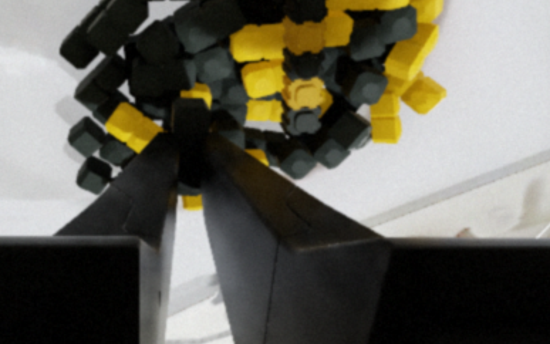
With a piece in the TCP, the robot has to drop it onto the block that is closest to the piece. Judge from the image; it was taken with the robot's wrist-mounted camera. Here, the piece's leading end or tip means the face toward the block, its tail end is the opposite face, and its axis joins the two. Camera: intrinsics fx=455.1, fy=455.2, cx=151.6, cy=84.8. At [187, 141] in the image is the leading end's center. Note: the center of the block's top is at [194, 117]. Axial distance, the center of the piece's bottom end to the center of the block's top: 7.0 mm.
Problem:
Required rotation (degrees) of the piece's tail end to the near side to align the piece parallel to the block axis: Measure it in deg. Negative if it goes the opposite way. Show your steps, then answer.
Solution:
If it were straight, the piece would be seen about 33° from end-on
It's seen about 26° from end-on
Its tail end leans 33 - 26 = 7° to the near side, so its leading end points to the far side
=> -7
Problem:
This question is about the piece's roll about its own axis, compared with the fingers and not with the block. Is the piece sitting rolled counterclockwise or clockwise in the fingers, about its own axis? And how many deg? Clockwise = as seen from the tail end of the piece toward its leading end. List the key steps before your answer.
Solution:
Across its leading end, its midline runs from [170, 140] to [204, 141]
Square in the fingers, that would run from [170, 141] to [204, 141]
So it's rolled about 2° clockwise
=> 2 deg clockwise
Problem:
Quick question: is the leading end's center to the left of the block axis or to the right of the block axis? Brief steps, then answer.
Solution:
Leading end at [187, 141], block at [194, 117]
Gap along the axis ≈ 7.0 mm
Pushed straight on, it lands at [184, 126]
Its miss has a component of 11.5 px left
Scale that way ≈ 3.83 px/mm
Offset = 11.5 / 3.83 = 3.0 mm
=> left
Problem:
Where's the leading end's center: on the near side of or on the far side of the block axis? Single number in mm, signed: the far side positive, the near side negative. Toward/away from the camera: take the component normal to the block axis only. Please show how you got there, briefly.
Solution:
Leading end at [187, 141], block at [194, 117]
Gap along the axis ≈ 7.0 mm
Pushed straight on, it lands at [184, 126]
Its miss has a component of 7.1 px to the far side
Scale that way ≈ 3.31 px/mm
Offset = 7.1 / 3.31 = 2.1 mm
=> 2.1
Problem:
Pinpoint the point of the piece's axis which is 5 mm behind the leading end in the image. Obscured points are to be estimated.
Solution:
[188, 150]
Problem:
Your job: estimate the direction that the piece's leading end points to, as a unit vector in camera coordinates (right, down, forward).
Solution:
[-0.01, -0.31, 0.95]
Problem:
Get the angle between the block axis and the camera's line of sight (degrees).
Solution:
30
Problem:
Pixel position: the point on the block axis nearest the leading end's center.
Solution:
[197, 131]
